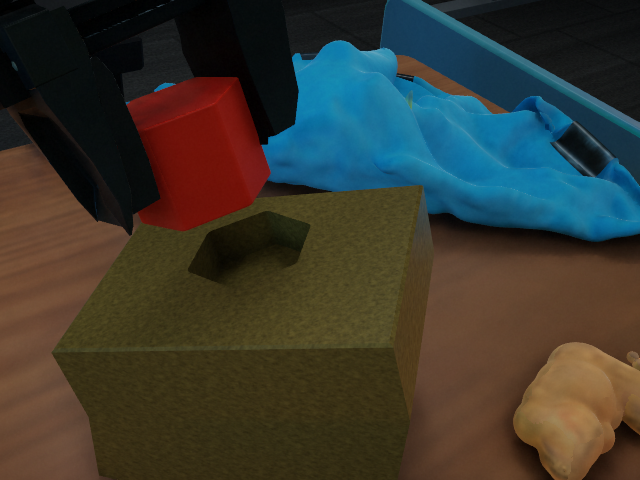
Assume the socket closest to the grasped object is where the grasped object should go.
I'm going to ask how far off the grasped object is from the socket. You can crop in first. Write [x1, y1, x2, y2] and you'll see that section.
[50, 10, 390, 350]
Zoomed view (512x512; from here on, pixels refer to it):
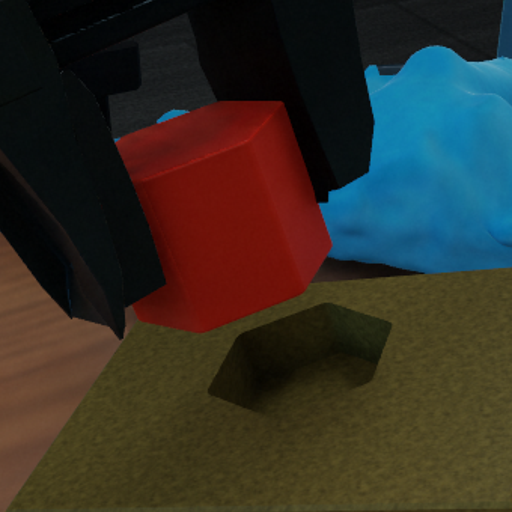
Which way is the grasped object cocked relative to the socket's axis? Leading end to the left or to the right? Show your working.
Leading end at [237, 283]
20 mm back along its center line: [194, 175]
If it were straight, that would be at [199, 178]
The difference has a component of 3.9 px to the left
At about 6.29 px/mm, that's 3.9 / 6.29 = 0.6 mm
Its tail end leans asin(0.6 / 20) = 2° that way, so its leading end points to the right
=> Right
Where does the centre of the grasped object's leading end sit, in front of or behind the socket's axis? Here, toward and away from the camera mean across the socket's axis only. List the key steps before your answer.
Leading end at [237, 283], socket at [300, 357]
Gap along the axis ≈ 20.6 mm
Pushed straight in, it lands at [271, 379]
Its miss has a component of 11.2 px toward the viewer
Scale that way ≈ 2.98 px/mm
Offset = 11.2 / 2.98 = 3.8 mm
=> In front
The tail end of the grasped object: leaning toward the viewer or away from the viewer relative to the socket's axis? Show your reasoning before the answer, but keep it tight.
Leading end at [237, 283]
20 mm back along its center line: [194, 175]
If it were straight, that would be at [199, 178]
The difference has a component of 5.1 px away from the viewer
At about 2.4 px/mm, that's 5.1 / 2.4 = 2.1 mm
Its tail end leans asin(2.1 / 20) = 6° that way, so its leading end points toward the viewer
=> Away
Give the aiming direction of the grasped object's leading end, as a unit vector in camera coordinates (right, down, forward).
[0.28, 0.84, 0.46]
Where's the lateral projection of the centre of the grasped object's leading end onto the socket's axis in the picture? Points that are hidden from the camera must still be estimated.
[268, 262]
